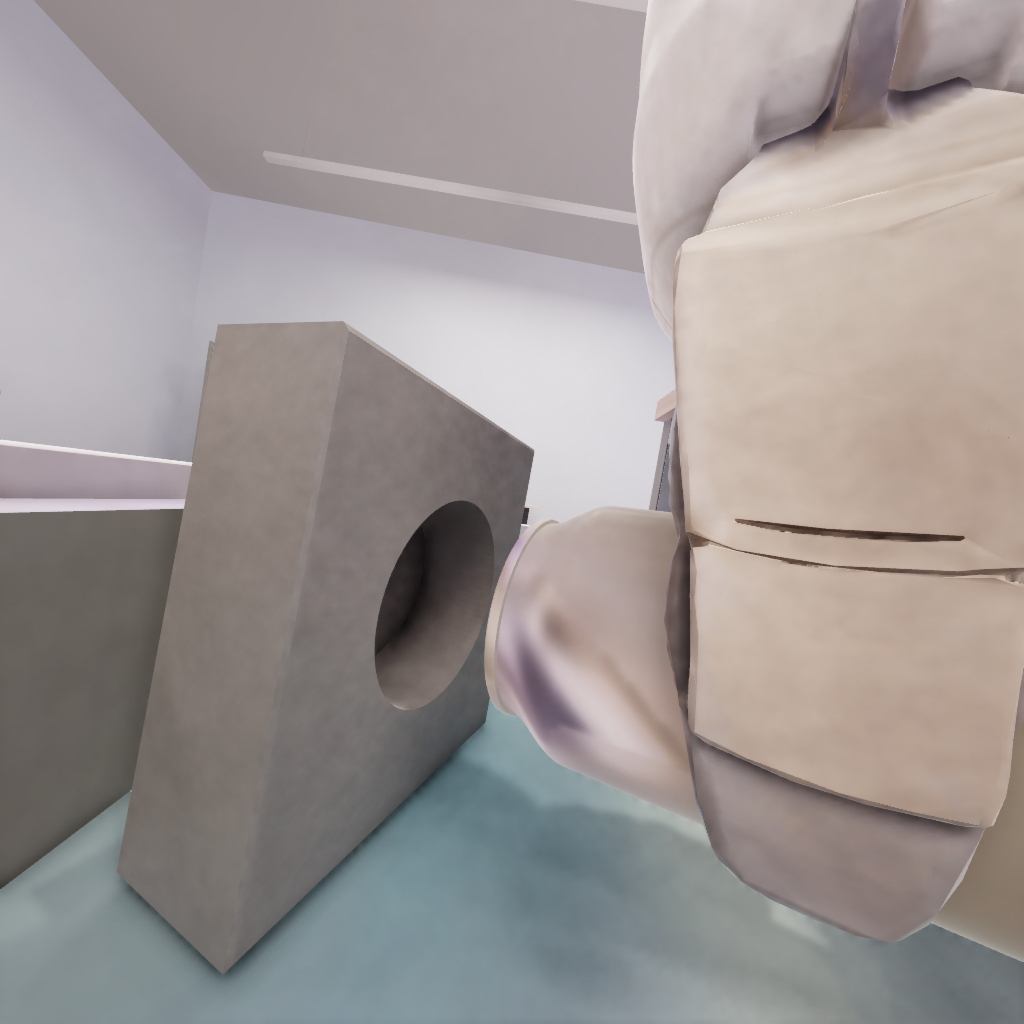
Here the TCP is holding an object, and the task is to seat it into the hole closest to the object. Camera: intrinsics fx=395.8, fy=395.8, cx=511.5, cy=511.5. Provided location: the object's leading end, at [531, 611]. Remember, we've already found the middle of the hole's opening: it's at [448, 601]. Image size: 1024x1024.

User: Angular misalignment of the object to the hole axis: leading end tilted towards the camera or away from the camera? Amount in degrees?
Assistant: 4° away

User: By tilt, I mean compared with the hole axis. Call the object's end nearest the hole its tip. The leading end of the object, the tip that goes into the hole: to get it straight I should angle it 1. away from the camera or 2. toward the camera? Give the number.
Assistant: 2

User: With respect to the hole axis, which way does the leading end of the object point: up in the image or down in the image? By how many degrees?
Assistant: 1° down

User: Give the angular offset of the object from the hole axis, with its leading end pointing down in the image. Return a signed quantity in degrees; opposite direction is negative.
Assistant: 1

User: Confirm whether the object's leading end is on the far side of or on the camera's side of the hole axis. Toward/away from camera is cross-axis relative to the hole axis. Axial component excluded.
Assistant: Camera's side

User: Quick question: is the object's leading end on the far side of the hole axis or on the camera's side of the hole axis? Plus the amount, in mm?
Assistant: 5.0 mm to the camera's side

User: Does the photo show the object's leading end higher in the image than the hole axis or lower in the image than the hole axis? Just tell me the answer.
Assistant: Higher
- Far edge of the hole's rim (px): [486, 611]
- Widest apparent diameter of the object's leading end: 199 px
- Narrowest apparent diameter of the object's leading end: 70 px
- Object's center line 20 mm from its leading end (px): [599, 628]
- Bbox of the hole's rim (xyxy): [374, 501, 494, 709]
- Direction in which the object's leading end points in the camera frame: [-0.89, -0.12, 0.44]
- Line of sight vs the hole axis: 62°

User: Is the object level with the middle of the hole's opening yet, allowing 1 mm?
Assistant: No
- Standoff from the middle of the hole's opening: 29.5 mm
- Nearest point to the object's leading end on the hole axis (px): [532, 626]
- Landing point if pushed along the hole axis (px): [444, 587]
